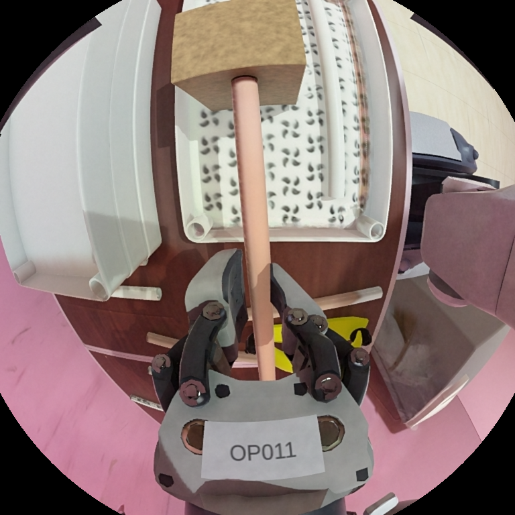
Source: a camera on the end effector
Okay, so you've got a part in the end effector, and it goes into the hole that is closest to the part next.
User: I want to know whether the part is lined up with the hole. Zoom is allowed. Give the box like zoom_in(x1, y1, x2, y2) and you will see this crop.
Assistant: zoom_in(190, 70, 290, 170)
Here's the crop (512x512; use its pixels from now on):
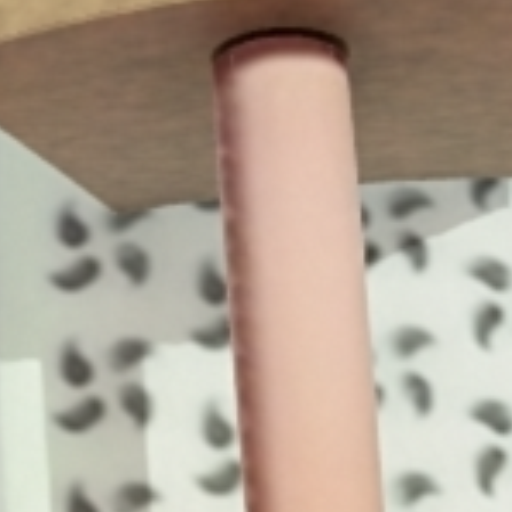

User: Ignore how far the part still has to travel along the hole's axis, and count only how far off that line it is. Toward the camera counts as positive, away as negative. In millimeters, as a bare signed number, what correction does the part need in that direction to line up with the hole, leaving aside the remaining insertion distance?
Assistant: -3

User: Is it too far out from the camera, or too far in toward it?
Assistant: Too far in toward the camera, 3 mm.

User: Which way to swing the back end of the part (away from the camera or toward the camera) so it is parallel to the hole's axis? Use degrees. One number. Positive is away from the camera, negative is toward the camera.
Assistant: +4

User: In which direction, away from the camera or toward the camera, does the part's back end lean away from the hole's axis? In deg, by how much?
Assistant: toward, 4°

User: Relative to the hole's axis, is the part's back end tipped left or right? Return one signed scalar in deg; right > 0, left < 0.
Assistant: +1

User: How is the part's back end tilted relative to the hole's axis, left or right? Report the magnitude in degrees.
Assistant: right, 1°
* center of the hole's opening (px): (279, 55)
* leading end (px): (278, 66)
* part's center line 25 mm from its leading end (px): (293, 248)
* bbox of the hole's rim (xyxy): [209, 27, 350, 81]
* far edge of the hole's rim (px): (281, 81)
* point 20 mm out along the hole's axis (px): (288, 197)
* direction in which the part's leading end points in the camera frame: [-0.07, -0.93, -0.36]
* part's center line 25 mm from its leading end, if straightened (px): (289, 252)
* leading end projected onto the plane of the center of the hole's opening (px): (277, 47)
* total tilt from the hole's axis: 4°
